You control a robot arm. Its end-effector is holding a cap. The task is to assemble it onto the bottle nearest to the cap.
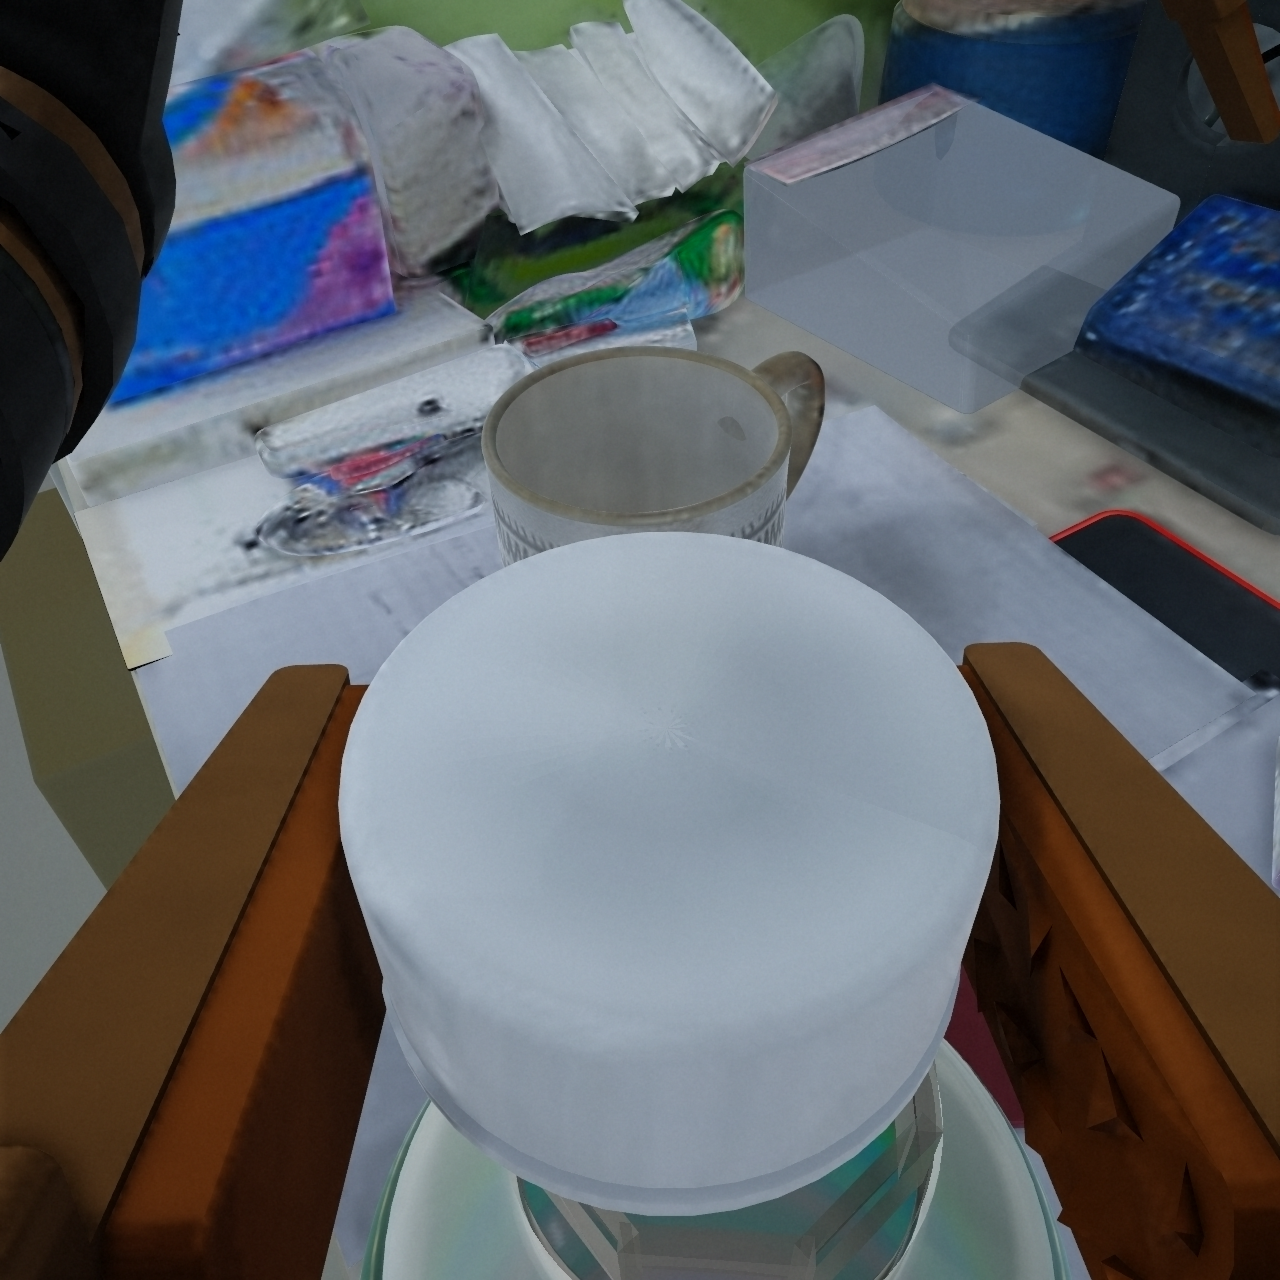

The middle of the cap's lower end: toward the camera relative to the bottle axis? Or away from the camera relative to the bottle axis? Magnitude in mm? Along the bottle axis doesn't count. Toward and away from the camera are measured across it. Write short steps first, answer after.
Leading end at (667, 919), bottle at (720, 1030)
Gap along the axis ≈ 6.3 mm
Pushed straight on, it lands at (668, 976)
Its miss has a component of 53.2 px away from the camera
Scale that way ≈ 16.38 px/mm
Offset = 53.2 / 16.38 = 3.2 mm
=> Away, 3.2 mm

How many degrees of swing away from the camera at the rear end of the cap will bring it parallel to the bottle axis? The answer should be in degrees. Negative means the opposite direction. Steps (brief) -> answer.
Leading end at (667, 919)
10 mm back along its center line: (666, 809)
If it were straight, that would be at (665, 808)
The difference has a component of 1.2 px toward the camera
At about 16.97 px/mm, that's 1.2 / 16.97 = 0.1 mm
Its rear end leans asin(0.1 / 10) = 1° that way, so its leading end points away from the camera
=> 1

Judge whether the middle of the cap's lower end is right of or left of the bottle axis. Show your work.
Leading end at (667, 919), bottle at (720, 1030)
Gap along the axis ≈ 6.3 mm
Pushed straight on, it lands at (668, 976)
Its miss has a component of 52.4 px left
Scale that way ≈ 17.5 px/mm
Offset = 52.4 / 17.5 = 3.0 mm
=> Left

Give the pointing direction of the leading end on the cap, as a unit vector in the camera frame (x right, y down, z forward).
[0.02, 0.70, 0.71]

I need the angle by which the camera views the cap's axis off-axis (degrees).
31 degrees

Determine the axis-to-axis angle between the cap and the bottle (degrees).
1 degree
